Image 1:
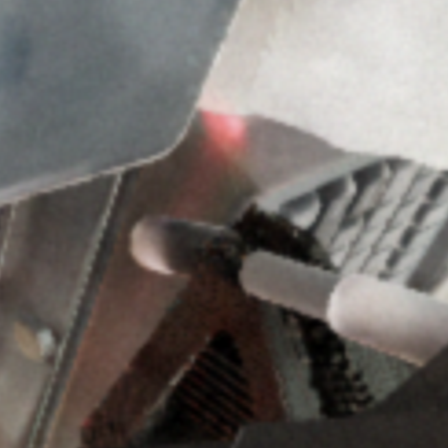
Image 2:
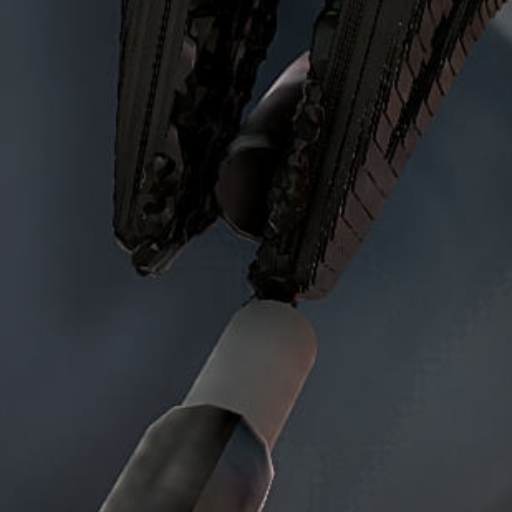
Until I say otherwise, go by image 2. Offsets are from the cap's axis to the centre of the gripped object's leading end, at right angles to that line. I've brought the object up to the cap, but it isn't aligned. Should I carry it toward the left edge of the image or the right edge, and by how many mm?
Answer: The left edge, 5 mm
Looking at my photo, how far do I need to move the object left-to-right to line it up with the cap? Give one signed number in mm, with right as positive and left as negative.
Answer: -5 mm
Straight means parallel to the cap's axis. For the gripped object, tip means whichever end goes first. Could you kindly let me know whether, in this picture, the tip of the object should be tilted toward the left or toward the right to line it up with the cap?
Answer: The tip should be tilted toward the right.
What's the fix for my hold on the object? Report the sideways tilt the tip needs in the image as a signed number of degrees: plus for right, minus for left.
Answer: 4°
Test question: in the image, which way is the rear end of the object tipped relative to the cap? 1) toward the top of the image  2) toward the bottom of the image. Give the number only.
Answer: 1
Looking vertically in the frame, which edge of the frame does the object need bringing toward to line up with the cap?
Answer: The top edge
